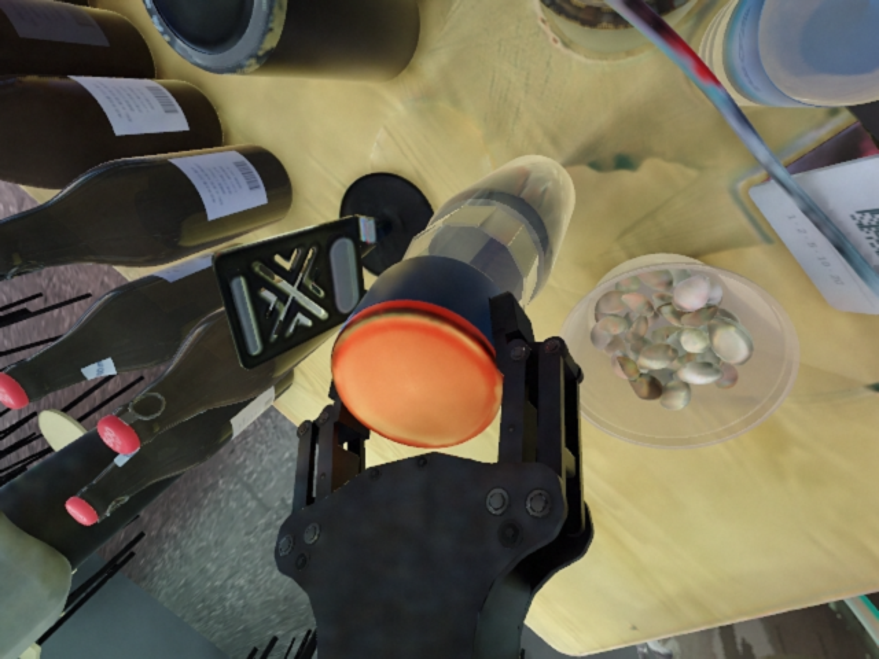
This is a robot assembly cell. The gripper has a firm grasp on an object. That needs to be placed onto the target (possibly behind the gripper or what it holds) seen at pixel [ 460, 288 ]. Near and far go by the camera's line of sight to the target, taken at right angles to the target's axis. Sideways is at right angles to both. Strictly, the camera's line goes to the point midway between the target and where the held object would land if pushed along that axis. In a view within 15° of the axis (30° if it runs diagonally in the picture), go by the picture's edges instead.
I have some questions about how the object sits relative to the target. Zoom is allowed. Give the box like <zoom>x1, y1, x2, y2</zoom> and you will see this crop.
<zoom>300, 190, 590, 480</zoom>
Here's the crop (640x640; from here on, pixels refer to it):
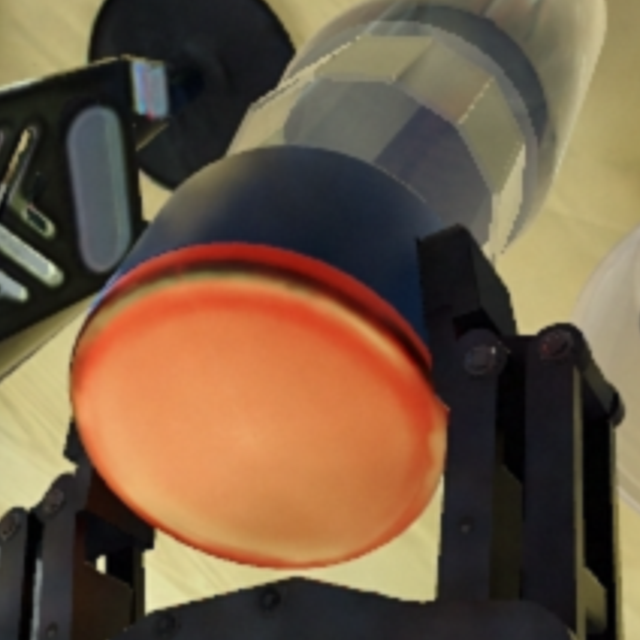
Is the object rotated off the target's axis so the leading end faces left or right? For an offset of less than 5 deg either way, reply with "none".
left
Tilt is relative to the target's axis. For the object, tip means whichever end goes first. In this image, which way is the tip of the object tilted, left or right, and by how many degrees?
Left, 8 degrees
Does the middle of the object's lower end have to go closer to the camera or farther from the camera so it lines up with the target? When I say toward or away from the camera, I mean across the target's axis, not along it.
closer
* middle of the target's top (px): [353, 217]
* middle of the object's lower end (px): [304, 299]
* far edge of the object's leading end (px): [225, 400]
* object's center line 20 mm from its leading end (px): [280, 358]
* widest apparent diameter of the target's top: 294 px
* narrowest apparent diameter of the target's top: 259 px
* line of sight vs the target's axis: 28 deg
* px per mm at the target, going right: 5.2
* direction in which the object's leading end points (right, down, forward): [0.20, -0.51, 0.84]
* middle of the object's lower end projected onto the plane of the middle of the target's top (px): [323, 274]
